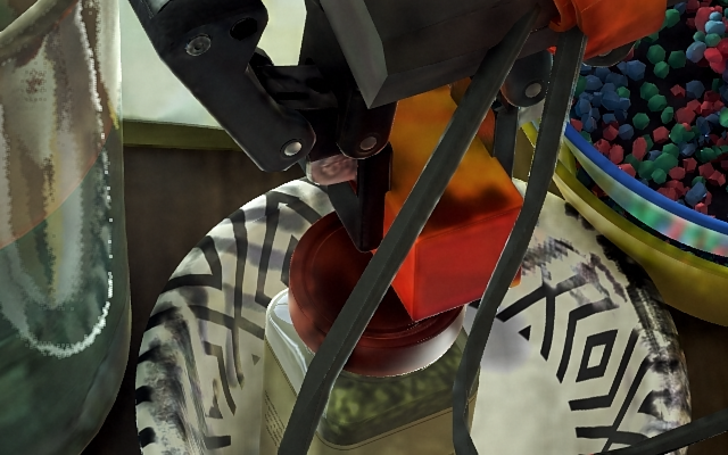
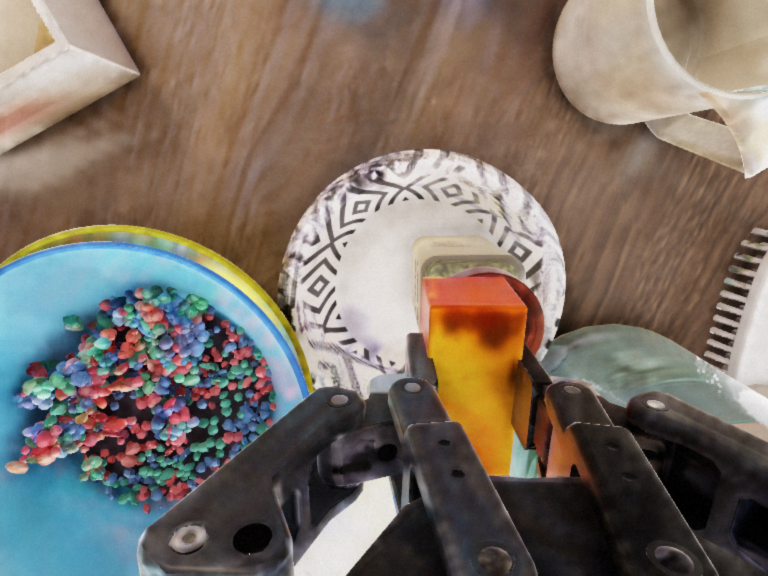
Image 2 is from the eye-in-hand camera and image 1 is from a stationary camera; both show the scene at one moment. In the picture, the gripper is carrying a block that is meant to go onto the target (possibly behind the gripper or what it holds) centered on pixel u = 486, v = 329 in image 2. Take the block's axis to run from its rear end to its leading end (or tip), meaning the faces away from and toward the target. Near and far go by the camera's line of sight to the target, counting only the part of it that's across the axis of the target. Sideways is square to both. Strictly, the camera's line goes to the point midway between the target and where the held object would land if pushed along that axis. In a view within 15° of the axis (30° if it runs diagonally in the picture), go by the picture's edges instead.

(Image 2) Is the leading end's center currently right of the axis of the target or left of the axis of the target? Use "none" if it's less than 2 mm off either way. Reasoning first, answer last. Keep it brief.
Leading end at (458, 354), target at (486, 329)
Gap along the axis ≈ 8.2 mm
Pushed straight on, it lands at (455, 346)
Its miss has a component of 35.9 px left
Scale that way ≈ 2.67 px/mm
Offset = 35.9 / 2.67 = 13.4 mm
=> left
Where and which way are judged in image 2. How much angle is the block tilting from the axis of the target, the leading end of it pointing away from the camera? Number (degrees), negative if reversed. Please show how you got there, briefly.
Leading end at (458, 354)
20 mm back along its center line: (467, 381)
If it were straight, that would be at (467, 376)
The difference has a component of 4.9 px away from the camera
At about 2.87 px/mm, that's 4.9 / 2.87 = 1.7 mm
Its rear end leans asin(1.7 / 20) = 5° that way, so its leading end points towards the camera
=> -5
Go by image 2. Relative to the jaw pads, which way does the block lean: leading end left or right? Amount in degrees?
0 degrees
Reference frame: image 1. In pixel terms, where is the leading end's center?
(414, 217)
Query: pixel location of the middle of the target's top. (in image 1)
(379, 273)
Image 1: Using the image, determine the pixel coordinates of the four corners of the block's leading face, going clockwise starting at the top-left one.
(310, 152), (414, 117), (522, 286), (413, 324)
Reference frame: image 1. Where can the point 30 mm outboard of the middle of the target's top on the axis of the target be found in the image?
(388, 199)
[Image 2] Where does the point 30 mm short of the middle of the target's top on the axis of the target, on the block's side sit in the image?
(506, 359)
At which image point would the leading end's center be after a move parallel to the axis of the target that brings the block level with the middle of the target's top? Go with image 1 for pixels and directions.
(411, 237)
